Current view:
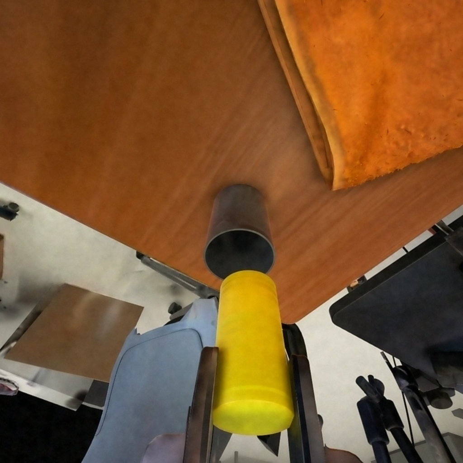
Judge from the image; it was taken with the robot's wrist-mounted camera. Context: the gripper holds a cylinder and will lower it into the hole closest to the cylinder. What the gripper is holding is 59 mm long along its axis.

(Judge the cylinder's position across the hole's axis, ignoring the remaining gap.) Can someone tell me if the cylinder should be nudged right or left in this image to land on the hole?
It should be nudged left.
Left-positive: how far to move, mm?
4.8 mm
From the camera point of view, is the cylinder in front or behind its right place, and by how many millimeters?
Behind, 1.7 mm
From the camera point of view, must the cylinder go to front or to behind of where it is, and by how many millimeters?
To front, 1.7 mm
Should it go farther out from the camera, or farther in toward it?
Farther in toward the camera, 1.7 mm.
